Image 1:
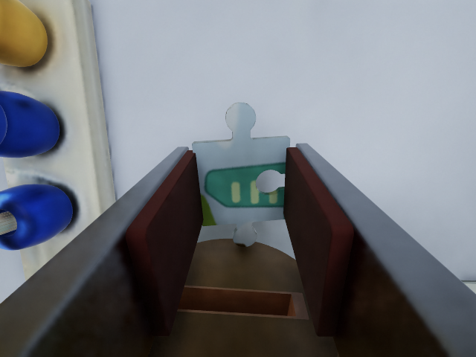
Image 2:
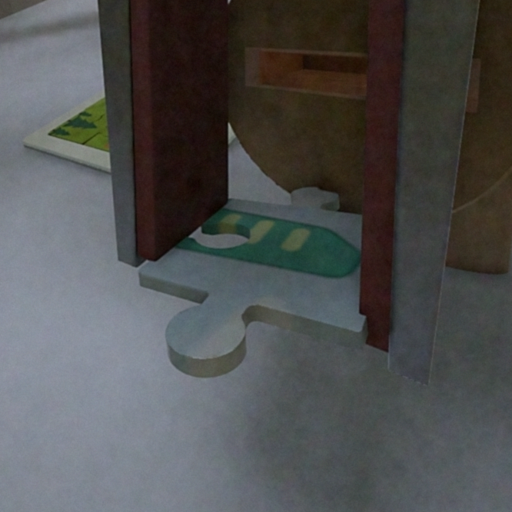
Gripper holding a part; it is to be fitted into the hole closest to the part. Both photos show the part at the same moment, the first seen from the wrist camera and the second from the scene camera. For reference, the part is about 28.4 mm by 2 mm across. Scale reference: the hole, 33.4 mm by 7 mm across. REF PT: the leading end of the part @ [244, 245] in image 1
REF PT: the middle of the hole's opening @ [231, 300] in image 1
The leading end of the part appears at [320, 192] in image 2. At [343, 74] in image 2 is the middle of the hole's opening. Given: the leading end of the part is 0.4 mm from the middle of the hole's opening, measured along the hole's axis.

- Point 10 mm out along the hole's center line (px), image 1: [233, 272]
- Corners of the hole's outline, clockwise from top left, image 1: [173, 286], [291, 293], [296, 316], [165, 308]
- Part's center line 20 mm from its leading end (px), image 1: [243, 196]
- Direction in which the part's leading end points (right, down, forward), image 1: [0.04, 0.91, 0.42]
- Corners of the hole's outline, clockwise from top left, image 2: [259, 50], [455, 61], [452, 105], [259, 84]
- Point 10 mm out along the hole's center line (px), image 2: [323, 83]
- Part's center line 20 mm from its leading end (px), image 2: [285, 237]
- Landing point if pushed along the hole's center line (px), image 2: [321, 191]
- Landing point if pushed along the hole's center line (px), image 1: [244, 246]

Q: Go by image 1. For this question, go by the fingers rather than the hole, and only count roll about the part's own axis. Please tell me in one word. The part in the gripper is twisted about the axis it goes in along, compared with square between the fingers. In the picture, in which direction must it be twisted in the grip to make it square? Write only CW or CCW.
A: CW

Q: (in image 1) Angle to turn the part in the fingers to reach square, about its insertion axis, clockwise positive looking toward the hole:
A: +7°

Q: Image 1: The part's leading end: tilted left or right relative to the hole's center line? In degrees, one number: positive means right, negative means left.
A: 5

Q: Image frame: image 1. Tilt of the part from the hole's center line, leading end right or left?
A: Right

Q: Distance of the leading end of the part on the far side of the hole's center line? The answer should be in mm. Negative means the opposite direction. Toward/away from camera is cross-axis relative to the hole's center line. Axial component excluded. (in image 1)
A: 23.1

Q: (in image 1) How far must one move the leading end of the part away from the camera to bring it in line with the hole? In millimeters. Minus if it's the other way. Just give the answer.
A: -23.1

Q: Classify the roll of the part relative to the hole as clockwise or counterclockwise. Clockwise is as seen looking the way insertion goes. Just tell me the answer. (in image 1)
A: Counterclockwise

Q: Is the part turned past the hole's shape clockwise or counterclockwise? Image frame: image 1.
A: counterclockwise

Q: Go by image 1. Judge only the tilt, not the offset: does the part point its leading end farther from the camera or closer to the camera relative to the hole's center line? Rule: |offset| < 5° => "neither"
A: neither

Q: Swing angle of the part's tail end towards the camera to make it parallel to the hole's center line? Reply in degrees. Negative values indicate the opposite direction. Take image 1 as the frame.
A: -2

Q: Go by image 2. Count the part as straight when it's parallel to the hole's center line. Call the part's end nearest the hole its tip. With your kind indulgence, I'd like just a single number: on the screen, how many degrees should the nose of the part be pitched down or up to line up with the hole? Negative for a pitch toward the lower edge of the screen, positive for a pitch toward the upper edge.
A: +2°

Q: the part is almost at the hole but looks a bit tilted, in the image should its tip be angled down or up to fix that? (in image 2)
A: its tip should be angled up.
